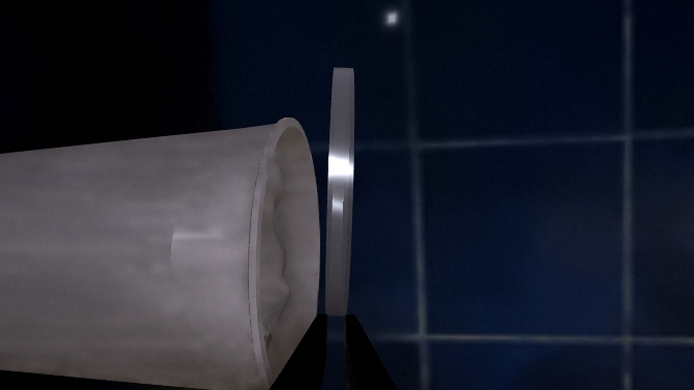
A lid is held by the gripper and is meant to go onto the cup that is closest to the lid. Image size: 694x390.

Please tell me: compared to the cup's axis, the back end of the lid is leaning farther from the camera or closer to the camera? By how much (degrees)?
7° farther

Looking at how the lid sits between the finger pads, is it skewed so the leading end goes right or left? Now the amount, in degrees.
90° left

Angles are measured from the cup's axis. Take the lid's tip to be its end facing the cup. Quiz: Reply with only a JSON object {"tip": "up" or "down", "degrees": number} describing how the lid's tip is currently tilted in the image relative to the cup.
{"tip": "up", "degrees": 3}

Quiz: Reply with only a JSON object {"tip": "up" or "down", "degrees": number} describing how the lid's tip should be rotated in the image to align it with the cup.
{"tip": "down", "degrees": 3}

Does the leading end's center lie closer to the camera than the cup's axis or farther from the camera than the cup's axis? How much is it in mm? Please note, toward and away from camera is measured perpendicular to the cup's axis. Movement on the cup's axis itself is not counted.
20.6 mm farther

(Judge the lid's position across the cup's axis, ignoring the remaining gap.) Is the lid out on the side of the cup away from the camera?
Yes

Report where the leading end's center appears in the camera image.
(331, 189)

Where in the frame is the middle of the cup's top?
(299, 249)

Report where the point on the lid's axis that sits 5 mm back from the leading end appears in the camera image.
(341, 189)

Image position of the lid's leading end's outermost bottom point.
(326, 311)

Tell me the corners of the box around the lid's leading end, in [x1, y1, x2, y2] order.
[325, 68, 334, 315]

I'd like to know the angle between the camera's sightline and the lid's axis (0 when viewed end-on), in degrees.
89

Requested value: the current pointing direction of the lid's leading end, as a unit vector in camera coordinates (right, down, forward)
[-1.00, -0.03, -0.01]

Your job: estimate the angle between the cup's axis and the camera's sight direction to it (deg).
78

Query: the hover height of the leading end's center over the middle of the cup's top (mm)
11.5

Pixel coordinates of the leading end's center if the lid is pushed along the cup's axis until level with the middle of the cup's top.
(307, 189)

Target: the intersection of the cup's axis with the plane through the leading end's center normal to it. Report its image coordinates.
(325, 249)
